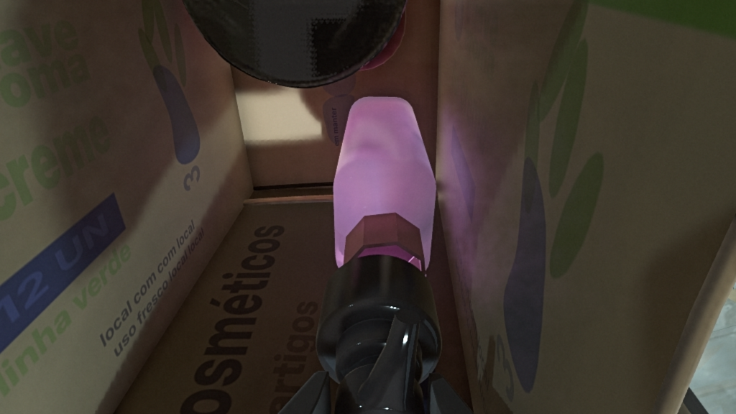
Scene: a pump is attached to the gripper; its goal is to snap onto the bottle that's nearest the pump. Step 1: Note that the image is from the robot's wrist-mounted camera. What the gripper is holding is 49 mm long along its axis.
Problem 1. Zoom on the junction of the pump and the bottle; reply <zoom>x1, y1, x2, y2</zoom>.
<zoom>240, 164, 490, 414</zoom>
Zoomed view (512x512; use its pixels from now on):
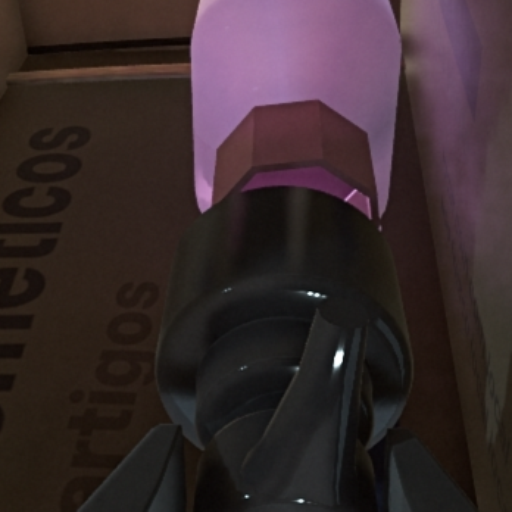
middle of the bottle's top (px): (297, 231)
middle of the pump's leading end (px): (283, 281)
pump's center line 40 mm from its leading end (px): (285, 492)
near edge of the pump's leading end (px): (279, 185)
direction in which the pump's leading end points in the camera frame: [0.01, -0.43, 0.90]
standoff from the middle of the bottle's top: 12 mm
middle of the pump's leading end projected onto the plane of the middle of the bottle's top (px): (282, 234)
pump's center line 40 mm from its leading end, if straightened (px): (286, 507)
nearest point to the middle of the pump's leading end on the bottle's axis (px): (299, 279)
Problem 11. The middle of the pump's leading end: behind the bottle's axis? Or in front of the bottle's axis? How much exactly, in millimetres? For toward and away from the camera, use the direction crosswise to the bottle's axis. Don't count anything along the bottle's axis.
0 mm
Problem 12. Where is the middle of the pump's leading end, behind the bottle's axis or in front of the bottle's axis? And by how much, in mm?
0 mm
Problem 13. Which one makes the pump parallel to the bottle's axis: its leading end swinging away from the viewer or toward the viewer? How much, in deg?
toward, 4°
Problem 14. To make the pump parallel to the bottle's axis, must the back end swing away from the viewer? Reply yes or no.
yes
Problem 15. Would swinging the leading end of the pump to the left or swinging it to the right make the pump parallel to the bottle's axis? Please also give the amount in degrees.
0°
